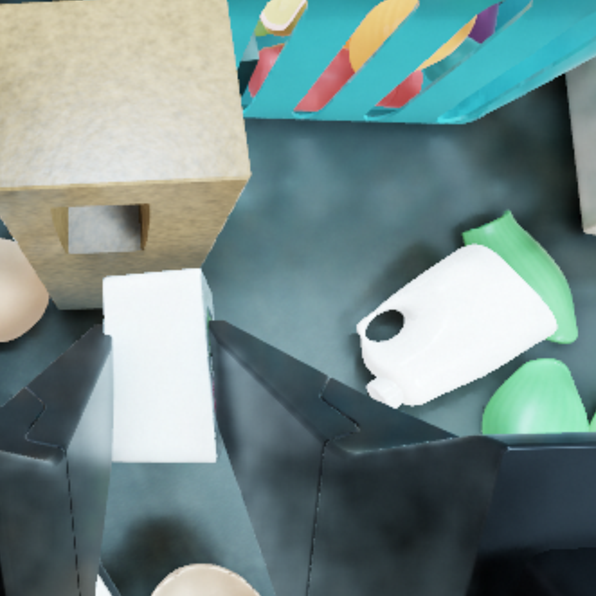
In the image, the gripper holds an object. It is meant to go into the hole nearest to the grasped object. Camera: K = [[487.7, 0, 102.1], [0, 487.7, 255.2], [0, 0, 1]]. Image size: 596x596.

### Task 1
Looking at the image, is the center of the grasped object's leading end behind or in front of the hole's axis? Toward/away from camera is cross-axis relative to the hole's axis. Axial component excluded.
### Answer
In front

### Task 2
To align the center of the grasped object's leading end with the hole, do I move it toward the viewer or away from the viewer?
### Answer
Away

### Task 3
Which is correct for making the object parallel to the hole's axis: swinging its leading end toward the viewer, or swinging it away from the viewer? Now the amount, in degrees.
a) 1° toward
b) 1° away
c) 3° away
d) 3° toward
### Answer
c

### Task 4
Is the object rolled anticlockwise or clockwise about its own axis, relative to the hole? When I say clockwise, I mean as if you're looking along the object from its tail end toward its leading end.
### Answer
Anticlockwise

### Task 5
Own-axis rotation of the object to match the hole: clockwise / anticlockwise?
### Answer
Clockwise

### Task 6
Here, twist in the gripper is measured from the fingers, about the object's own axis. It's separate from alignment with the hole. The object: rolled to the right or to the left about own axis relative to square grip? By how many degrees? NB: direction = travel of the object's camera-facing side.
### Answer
13° left

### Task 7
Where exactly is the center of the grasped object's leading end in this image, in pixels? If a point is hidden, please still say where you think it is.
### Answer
(162, 284)

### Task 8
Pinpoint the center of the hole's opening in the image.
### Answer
(102, 232)

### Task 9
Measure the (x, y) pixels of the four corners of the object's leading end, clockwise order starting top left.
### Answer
(101, 275), (199, 266), (211, 292), (134, 298)

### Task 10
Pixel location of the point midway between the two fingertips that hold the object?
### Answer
(151, 345)

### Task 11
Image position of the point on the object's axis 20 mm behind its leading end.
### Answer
(168, 374)

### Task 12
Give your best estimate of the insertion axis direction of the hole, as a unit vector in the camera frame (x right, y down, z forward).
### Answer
[-0.03, -0.95, 0.31]

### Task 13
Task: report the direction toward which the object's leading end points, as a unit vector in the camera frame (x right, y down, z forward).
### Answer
[-0.03, -0.97, 0.26]

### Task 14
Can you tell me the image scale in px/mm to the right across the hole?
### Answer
4.0

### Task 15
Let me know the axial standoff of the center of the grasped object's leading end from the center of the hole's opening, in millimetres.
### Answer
14.8

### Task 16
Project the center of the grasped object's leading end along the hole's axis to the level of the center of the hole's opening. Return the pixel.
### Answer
(158, 225)
